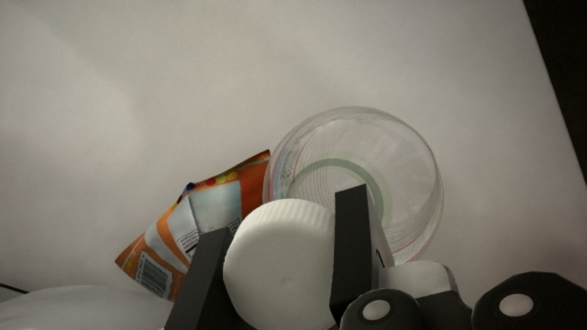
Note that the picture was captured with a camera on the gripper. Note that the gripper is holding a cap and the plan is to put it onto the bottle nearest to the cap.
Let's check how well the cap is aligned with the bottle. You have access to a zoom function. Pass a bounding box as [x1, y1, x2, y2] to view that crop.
[150, 50, 430, 330]
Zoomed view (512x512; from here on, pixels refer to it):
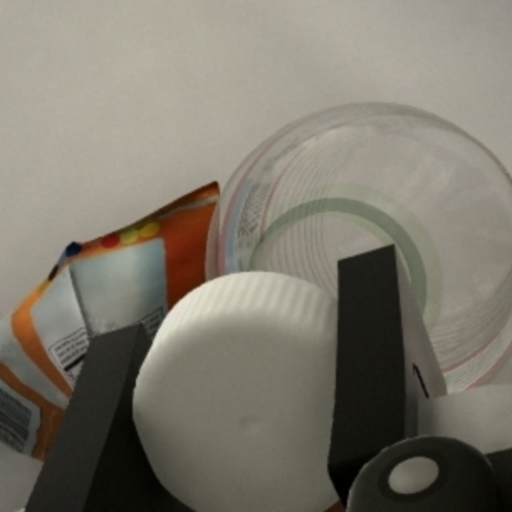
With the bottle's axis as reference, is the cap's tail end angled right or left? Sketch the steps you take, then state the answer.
Leading end at [262, 379]
10 mm back along its center line: [251, 420]
If it were straight, that would be at [242, 397]
The difference has a component of 8.2 px right
At about 8.82 px/mm, that's 8.2 / 8.82 = 0.9 mm
Its tail end leans asin(0.9 / 10) = 5° that way, so its leading end points left
Answer: right
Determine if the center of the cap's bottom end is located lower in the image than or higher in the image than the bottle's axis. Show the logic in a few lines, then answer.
Leading end at [262, 379], bottle at [334, 289]
Gap along the axis ≈ 38.4 mm
Pushed straight on, it lands at [318, 331]
Its miss has a component of 43.0 px down in the image
Scale that way ≈ 6.41 px/mm
Offset = 43.0 / 6.41 = 6.7 mm
Answer: lower
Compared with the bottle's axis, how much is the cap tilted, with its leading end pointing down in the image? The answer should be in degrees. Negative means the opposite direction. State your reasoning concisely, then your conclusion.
Leading end at [262, 379]
10 mm back along its center line: [251, 420]
If it were straight, that would be at [242, 397]
The difference has a component of 23.1 px down in the image
At about 9.01 px/mm, that's 23.1 / 9.01 = 2.6 mm
Its tail end leans asin(2.6 / 10) = 15° that way, so its leading end points up in the image
Answer: -15
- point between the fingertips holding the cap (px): [272, 361]
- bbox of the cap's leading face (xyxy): [149, 271, 378, 480]
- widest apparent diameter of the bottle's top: 185 px
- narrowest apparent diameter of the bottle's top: 176 px
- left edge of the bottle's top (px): [245, 286]
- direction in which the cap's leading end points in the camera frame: [0.13, -0.29, 0.95]
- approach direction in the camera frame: [0.23, -0.03, 0.97]
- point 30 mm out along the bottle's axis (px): [296, 315]
